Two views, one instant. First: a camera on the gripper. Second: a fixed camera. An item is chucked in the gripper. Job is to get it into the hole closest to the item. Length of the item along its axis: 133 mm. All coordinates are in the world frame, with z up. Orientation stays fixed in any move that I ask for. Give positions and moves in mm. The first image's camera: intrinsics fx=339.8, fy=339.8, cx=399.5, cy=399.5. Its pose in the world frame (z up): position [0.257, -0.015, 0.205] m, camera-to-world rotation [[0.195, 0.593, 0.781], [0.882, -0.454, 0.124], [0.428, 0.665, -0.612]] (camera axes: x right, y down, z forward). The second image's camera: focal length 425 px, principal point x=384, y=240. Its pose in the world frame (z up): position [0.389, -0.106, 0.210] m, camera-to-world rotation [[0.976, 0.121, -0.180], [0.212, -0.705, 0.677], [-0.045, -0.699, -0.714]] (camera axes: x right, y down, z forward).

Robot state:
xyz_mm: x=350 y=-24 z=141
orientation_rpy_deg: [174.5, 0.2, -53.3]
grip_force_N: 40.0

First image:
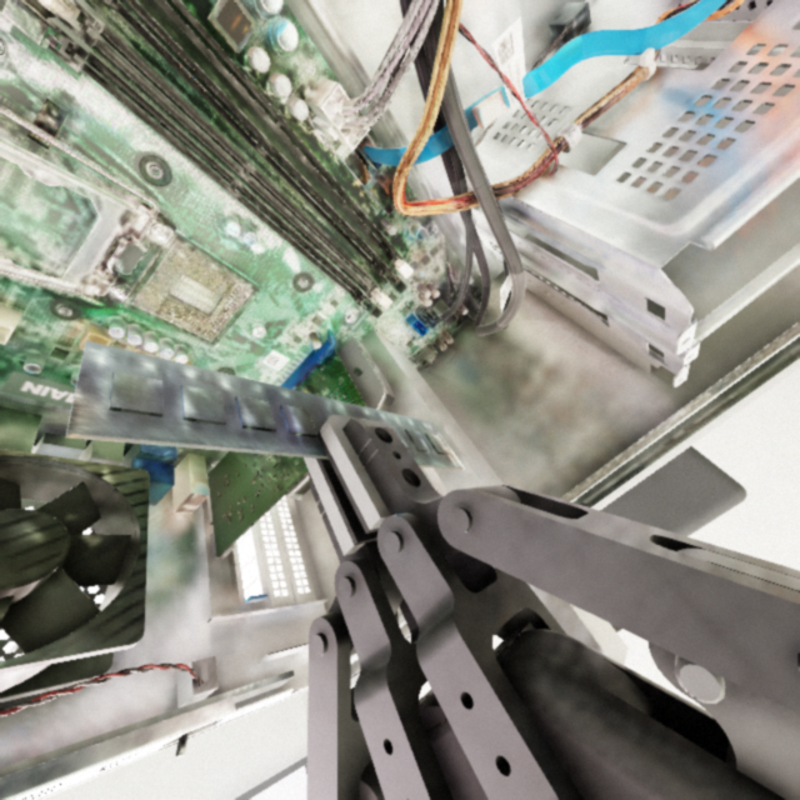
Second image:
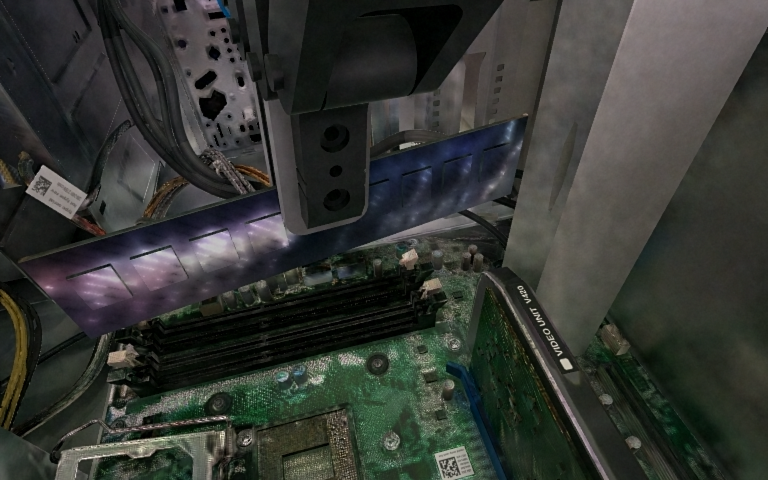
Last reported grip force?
40.0 N
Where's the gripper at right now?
x=350 y=-24 z=141
